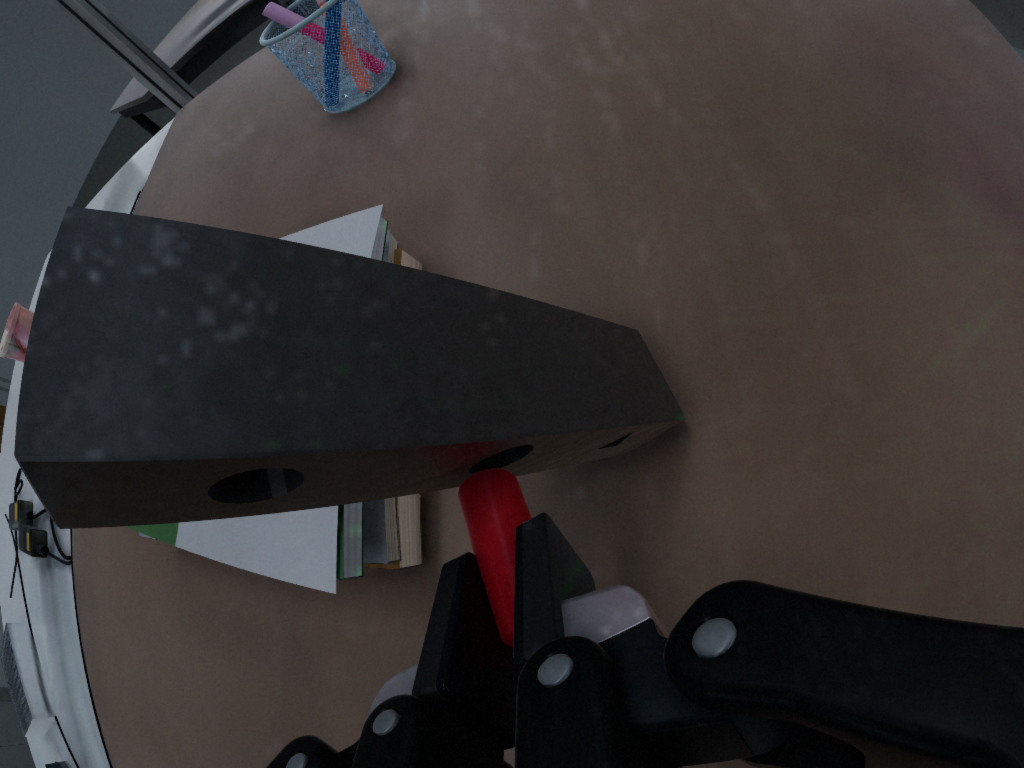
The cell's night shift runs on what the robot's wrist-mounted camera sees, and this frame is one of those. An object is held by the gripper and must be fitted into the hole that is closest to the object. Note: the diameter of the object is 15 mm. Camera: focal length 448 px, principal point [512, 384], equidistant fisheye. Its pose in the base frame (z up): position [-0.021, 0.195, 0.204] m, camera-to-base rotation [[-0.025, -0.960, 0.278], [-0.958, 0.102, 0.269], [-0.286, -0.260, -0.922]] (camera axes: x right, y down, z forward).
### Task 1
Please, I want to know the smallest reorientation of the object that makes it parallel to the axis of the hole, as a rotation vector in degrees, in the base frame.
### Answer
[9, -22, -5]
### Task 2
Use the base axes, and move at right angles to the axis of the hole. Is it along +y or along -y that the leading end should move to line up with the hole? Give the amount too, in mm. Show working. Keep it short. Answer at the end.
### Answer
Move right ≈ 5.8 mm, along [0.35, -0.90, -0.27]
Move farther from the camera ≈ -0.1 mm, along [-0.10, 0.26, -0.96]
y: 5.8 × -0.9 + -0.1 × 0.26 = -5.2 mm
Answer: -y, 5.2 mm
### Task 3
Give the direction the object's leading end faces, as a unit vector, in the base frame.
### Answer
[0.82, 0.40, -0.40]
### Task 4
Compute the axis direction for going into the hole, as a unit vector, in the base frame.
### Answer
[0.93, 0.36, 0.00]
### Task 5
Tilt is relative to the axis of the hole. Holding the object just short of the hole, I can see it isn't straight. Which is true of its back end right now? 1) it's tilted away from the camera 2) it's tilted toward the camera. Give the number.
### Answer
2
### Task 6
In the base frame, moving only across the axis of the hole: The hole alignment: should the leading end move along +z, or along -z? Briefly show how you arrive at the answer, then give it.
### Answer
Move right ≈ 5.8 mm, along [0.35, -0.90, -0.27]
Move farther from the camera ≈ -0.1 mm, along [-0.10, 0.26, -0.96]
z: 5.8 × -0.27 + -0.1 × -0.96 = -1.5 mm
Answer: -z
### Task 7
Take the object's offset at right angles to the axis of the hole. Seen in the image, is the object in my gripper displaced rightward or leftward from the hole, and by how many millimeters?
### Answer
Leftward, 5.8 mm
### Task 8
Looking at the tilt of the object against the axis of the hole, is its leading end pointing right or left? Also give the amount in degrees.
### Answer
Right, 2 degrees
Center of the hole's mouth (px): [501, 460]
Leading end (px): [486, 485]
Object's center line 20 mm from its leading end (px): [509, 555]
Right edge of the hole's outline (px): [534, 447]
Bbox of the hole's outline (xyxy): [468, 444, 533, 474]
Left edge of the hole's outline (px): [468, 472]
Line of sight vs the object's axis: 56 degrees
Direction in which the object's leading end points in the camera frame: [-0.29, -0.64, 0.71]
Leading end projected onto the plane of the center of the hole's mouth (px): [479, 468]
